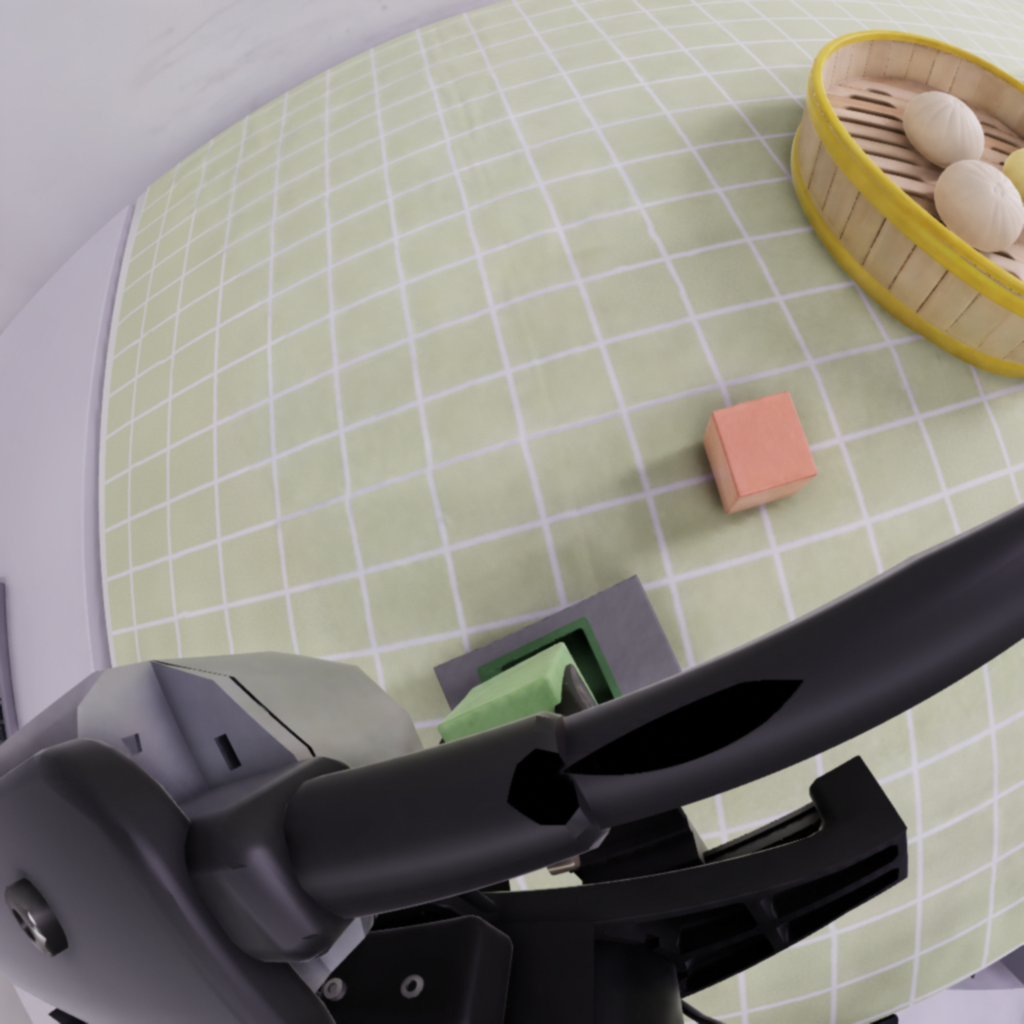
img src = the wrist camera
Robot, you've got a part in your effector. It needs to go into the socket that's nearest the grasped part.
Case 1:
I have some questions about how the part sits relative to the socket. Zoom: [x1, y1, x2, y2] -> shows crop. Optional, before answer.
[390, 570, 680, 860]
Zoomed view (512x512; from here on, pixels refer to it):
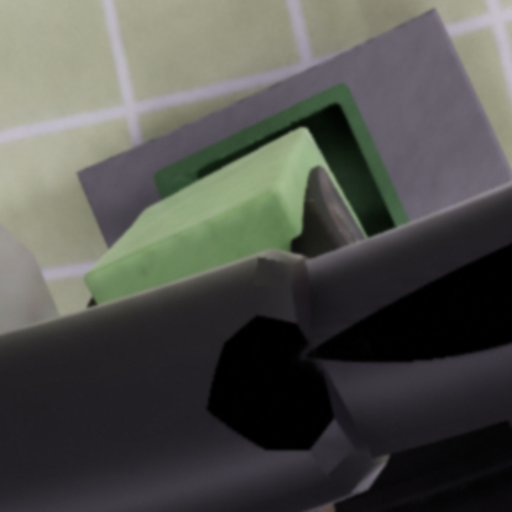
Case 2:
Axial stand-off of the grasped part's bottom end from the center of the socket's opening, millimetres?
Can't tell exactly from nearly end-on: roughly 10 to 30 mm. A side view would settle it.
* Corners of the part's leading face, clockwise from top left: [139, 205], [305, 124], [395, 287], [228, 358]
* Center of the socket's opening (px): [288, 227]
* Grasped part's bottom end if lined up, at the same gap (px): [268, 246]
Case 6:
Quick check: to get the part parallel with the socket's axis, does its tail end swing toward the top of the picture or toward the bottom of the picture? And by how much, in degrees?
Up, 9°
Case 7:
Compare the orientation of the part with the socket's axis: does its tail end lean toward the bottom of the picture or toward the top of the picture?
Down
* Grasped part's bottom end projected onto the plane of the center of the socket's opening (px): [286, 228]
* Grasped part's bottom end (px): [265, 248]
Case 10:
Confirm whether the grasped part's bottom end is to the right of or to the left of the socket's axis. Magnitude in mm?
0 mm
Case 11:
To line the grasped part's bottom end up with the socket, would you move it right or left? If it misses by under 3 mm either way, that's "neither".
neither
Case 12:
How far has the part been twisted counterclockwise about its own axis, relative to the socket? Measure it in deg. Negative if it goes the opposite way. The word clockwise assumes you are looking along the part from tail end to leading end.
3
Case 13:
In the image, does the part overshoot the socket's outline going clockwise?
No.
